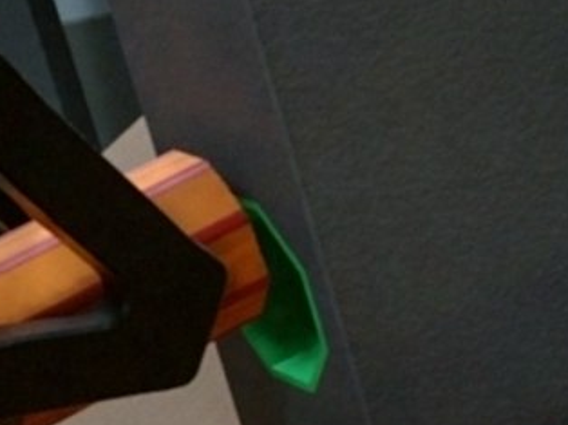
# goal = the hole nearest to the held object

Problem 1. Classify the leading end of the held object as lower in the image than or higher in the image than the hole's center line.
Higher
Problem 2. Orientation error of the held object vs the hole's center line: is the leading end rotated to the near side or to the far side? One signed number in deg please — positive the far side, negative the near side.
-1
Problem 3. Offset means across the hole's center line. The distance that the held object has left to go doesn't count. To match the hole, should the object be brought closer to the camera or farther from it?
Farther
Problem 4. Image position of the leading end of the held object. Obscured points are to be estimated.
(219, 232)
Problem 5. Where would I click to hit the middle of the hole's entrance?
(264, 291)
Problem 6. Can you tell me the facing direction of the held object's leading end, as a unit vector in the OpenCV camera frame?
[0.86, -0.45, 0.25]
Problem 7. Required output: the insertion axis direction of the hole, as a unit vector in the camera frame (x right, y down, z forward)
[0.86, -0.42, 0.28]
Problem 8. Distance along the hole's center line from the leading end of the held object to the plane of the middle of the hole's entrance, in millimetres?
4.8 mm
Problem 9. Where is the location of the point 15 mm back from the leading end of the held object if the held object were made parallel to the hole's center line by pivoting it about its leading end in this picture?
(113, 282)
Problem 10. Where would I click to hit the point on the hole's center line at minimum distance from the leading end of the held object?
(231, 307)
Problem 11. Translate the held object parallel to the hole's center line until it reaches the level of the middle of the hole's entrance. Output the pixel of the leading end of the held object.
(252, 217)
